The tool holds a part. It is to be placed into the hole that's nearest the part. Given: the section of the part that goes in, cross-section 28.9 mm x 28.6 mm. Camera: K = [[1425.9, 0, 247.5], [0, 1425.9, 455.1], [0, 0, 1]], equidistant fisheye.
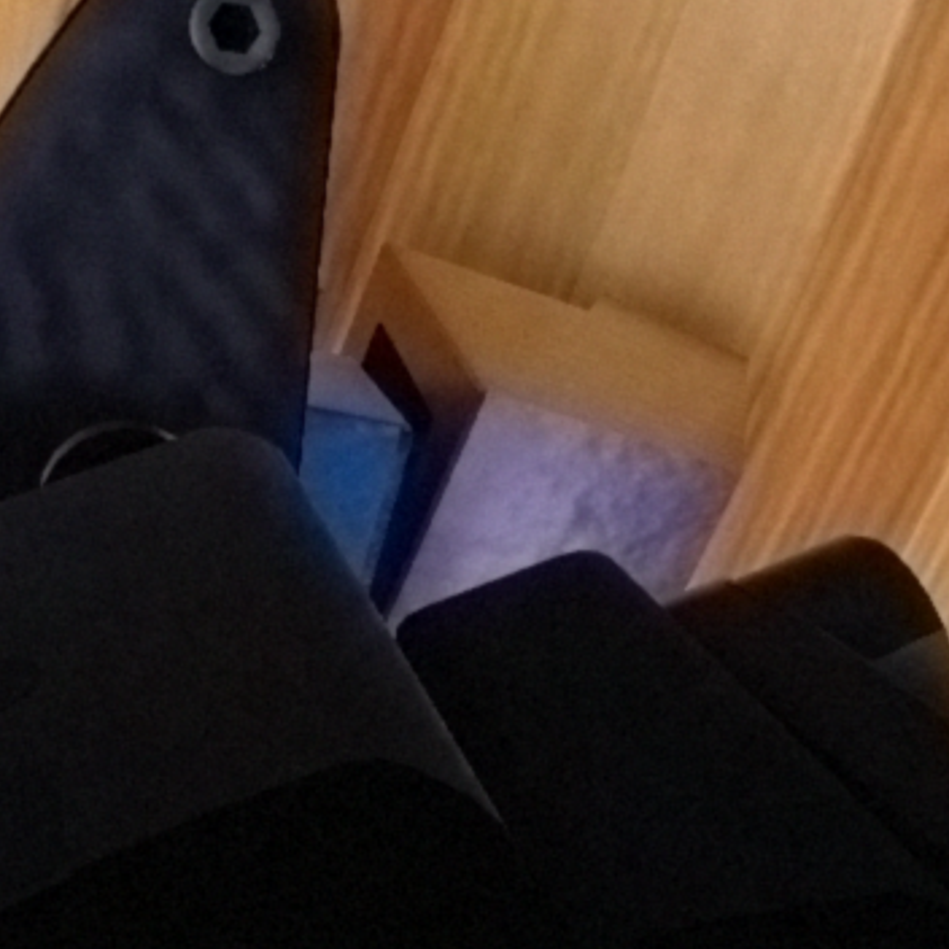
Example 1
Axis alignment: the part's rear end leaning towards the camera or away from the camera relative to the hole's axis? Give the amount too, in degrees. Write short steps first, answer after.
Leading end at [352, 519]
10 mm back along its center line: [260, 502]
If it were straight, that would be at [263, 494]
The difference has a component of 0.6 px away from the camera
At about 2.29 px/mm, that's 0.6 / 2.29 = 0.3 mm
Its rear end leans asin(0.3 / 10) = 2° that way, so its leading end points towards the camera
So: Away, 2°
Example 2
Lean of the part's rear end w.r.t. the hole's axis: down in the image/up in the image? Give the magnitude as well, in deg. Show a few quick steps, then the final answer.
Leading end at [352, 519]
10 mm back along its center line: [260, 502]
If it were straight, that would be at [263, 494]
The difference has a component of 8.0 px down in the image
At about 9.7 px/mm, that's 8.0 / 9.7 = 0.8 mm
Its rear end leans asin(0.8 / 10) = 5° that way, so its leading end points up in the image
So: Down, 5°
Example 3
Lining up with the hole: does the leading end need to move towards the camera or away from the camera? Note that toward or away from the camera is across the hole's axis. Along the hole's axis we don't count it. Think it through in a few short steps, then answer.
Leading end at [352, 519], hole at [355, 485]
Gap along the axis ≈ 2.7 mm
Pushed straight in, it lands at [375, 525]
Its miss has a component of 30.6 px towards the camera
Scale that way ≈ 2.79 px/mm
Offset = 30.6 / 2.79 = 11.0 mm
So: Away
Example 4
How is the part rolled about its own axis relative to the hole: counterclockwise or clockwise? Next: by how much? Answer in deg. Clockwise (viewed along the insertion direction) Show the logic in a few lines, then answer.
Across its leading end, its midline runs from [318, 640] to [387, 390]
Matched to the hole, that would run from [315, 633] to [391, 395]
So it's rolled about 7° counterclockwise
So: Counterclockwise, 7°
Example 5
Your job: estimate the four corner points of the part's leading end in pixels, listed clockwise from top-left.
[358, 357], [422, 430], [344, 701], [296, 589]
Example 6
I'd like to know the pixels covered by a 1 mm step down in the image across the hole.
8.9
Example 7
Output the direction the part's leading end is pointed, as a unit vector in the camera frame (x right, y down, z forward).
[0.96, 0.19, 0.20]
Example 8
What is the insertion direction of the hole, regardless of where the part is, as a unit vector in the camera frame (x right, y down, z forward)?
[0.94, 0.27, 0.22]
